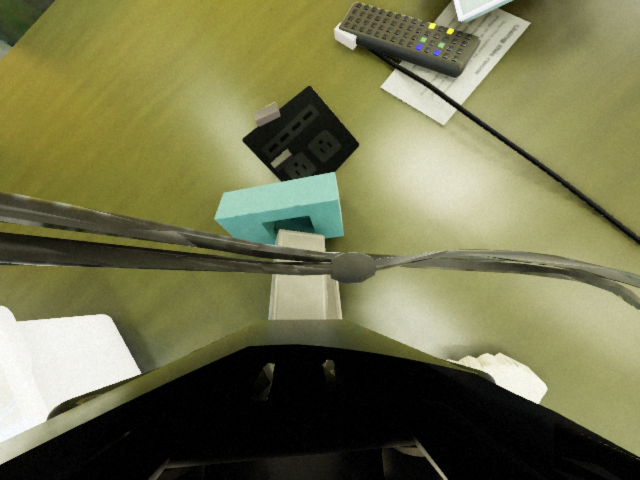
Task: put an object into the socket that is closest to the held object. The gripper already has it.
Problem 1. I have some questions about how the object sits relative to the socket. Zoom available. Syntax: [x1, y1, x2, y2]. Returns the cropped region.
[200, 180, 380, 360]
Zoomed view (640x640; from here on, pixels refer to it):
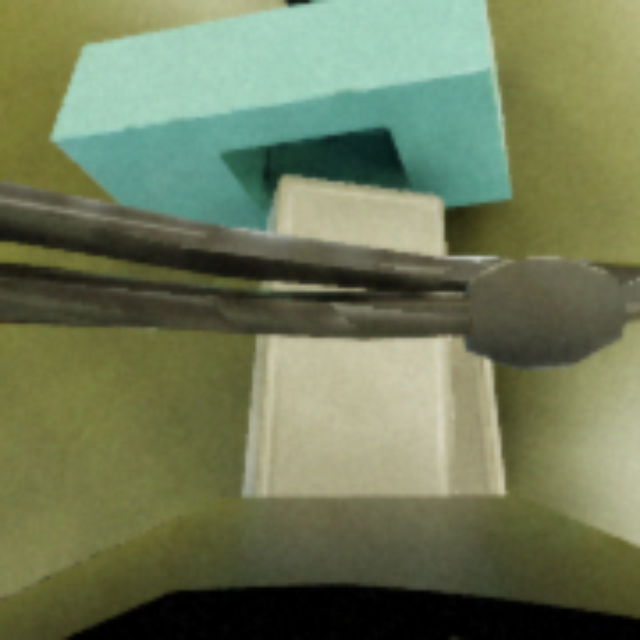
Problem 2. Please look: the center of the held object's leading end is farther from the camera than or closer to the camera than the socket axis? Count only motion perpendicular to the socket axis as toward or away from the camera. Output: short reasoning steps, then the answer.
Leading end at (353, 206), socket at (319, 172)
Gap along the axis ≈ 6.9 mm
Pushed straight in, it lands at (354, 187)
Its miss has a component of 12.9 px farther from the camera
Scale that way ≈ 2.01 px/mm
Offset = 12.9 / 2.01 = 6.4 mm
Answer: Farther
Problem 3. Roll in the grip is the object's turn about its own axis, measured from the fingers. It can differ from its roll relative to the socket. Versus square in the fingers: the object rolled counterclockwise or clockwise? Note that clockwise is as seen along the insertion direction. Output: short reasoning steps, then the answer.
Across its leading end, its midline runs from (273, 196) to (427, 215)
Square in the fingers, that would run from (273, 204) to (431, 207)
So it's rolled about 13° clockwise
Answer: Clockwise
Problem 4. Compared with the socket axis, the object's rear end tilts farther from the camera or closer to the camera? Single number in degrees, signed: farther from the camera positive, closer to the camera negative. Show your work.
If it were straight, the object would be seen about 56° from end-on
It's seen about 63° from end-on
Its rear end leans 63 - 56 = 7° farther from the camera, so its leading end points closer to the camera
Answer: +7
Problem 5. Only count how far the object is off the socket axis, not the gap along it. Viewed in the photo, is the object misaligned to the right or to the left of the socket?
Right
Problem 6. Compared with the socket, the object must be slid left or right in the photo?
Left
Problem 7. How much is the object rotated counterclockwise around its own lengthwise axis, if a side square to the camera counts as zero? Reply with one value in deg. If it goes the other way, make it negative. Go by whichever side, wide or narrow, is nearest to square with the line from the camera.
-12
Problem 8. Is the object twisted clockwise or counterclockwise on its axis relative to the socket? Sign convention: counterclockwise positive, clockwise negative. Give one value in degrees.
-30
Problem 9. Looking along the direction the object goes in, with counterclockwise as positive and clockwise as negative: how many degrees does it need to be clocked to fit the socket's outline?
30°
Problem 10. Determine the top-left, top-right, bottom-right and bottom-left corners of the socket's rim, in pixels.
(216, 152), (388, 125), (412, 189), (260, 211)
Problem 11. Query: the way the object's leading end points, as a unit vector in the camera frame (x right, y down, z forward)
[-0.03, -0.89, 0.45]
